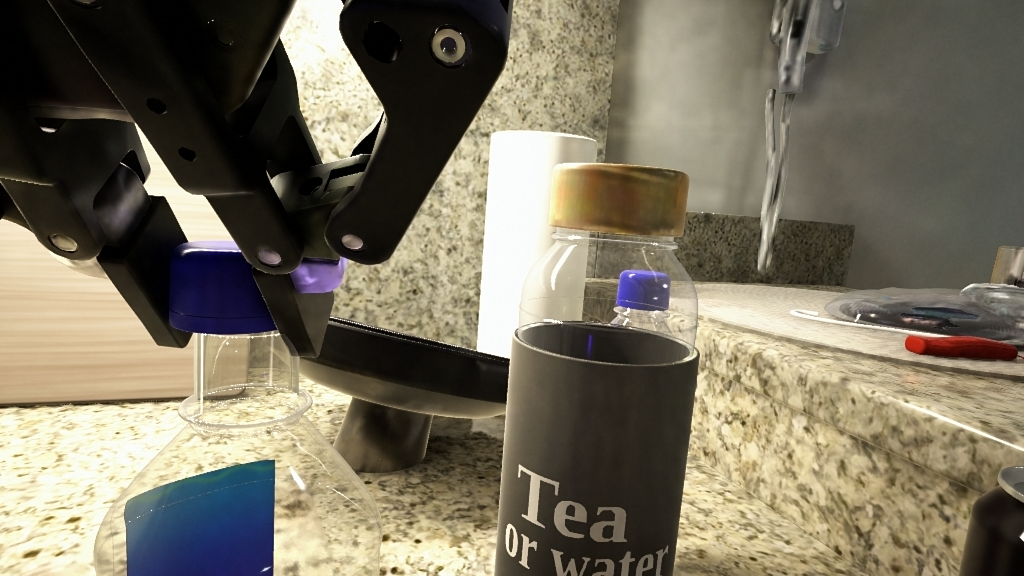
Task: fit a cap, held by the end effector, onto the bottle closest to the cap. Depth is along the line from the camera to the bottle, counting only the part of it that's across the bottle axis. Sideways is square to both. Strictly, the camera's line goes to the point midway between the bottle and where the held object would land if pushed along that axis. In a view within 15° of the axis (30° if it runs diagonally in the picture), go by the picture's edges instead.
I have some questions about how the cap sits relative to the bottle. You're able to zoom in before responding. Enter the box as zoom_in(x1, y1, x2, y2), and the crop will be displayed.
zoom_in(80, 170, 350, 440)
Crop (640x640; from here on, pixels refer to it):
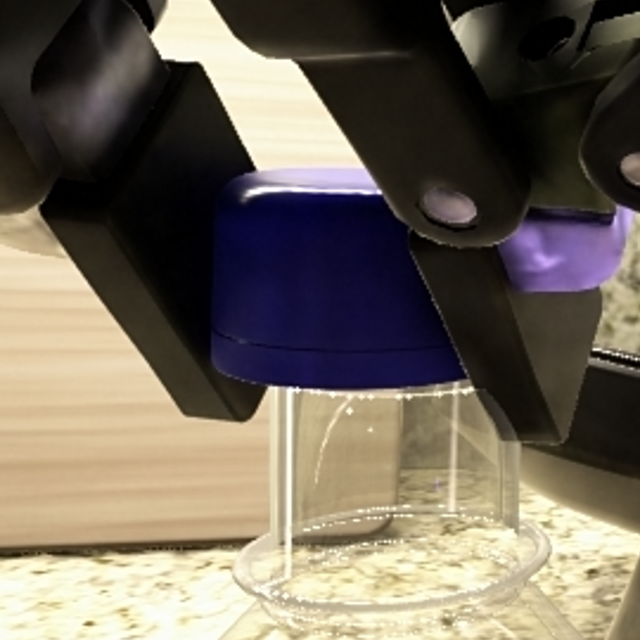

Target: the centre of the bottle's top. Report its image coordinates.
(399, 371)

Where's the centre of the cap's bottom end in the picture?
(368, 358)

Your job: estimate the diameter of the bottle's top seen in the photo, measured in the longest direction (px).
255

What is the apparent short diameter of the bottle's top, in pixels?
51

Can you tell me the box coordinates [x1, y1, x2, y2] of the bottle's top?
[268, 347, 523, 399]

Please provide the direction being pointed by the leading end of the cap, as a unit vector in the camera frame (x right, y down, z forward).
[-0.07, 0.99, 0.15]

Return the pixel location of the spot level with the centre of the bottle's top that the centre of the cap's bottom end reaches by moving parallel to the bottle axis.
(368, 367)

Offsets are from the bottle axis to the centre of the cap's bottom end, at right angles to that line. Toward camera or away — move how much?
2 mm toward the camera.

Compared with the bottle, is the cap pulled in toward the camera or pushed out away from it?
Pushed out

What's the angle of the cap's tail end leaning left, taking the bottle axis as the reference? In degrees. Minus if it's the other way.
0.1

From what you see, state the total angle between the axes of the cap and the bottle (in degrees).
0.6
